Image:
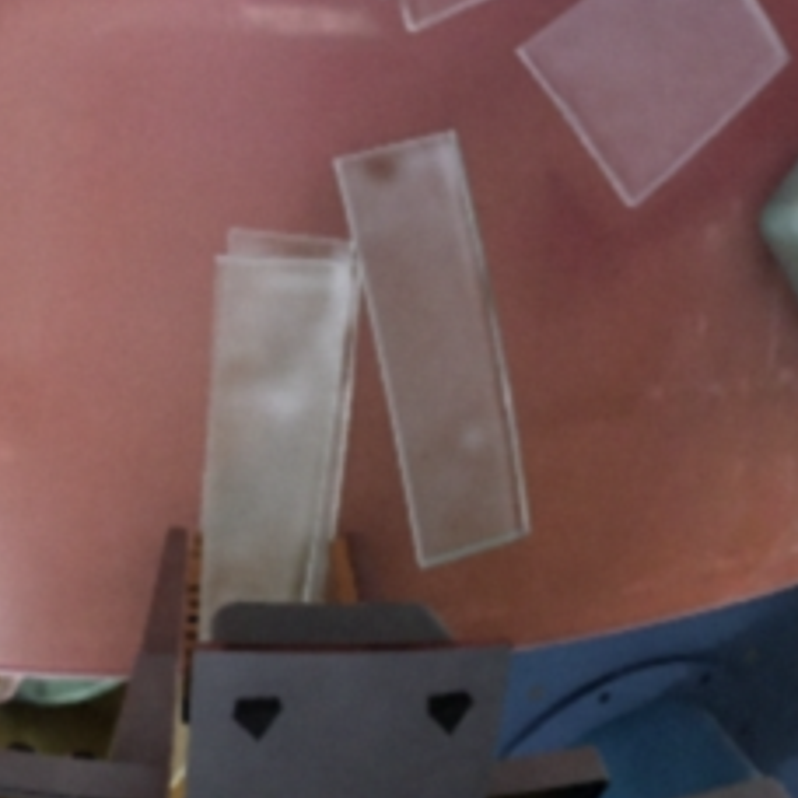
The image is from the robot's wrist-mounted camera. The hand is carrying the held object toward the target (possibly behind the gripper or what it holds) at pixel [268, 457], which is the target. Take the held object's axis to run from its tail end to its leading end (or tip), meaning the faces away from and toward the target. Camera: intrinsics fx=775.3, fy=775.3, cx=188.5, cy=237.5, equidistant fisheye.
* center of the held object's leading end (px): (270, 490)
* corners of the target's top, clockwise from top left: (228, 226), (356, 238), (299, 651), (184, 642)
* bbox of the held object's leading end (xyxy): [193, 254, 358, 671]
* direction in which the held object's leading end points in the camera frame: [0.03, -0.14, 0.99]
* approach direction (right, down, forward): [0.04, -0.02, 1.00]
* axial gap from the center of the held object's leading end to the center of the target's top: 8 mm
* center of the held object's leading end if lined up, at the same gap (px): (270, 469)
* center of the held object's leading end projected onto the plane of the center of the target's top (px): (268, 477)
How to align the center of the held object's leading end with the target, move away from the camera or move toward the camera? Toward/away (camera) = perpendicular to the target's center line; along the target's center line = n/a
toward
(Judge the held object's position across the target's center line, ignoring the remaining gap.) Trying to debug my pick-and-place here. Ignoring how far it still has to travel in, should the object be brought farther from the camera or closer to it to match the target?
Closer
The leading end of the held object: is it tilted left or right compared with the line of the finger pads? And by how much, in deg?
Hard to tell from this view: probably between 19.0 degrees left and 24.0 degrees right. I'd look again from closer, or from another side.
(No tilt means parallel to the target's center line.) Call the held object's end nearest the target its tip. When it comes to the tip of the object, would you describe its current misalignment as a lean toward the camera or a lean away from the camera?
Toward
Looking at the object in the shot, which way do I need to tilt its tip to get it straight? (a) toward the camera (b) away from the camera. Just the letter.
b
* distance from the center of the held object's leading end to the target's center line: 4 mm
